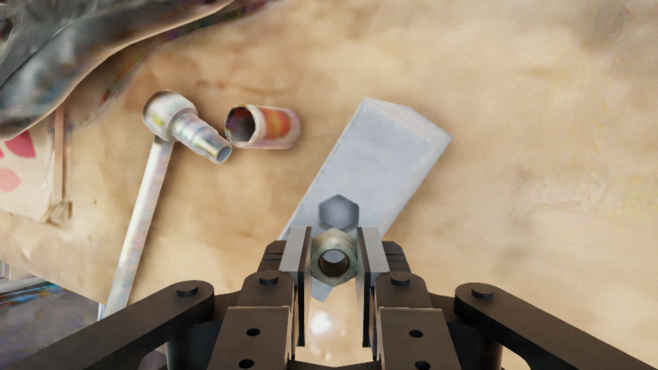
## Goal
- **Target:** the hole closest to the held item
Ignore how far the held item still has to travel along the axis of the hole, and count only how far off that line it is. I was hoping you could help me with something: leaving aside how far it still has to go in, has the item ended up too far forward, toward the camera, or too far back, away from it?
back
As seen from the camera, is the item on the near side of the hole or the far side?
far
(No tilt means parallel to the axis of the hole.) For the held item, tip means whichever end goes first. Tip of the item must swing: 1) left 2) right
2
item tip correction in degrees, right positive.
3
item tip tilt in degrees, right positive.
-3
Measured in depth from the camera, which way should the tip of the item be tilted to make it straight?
Toward the camera
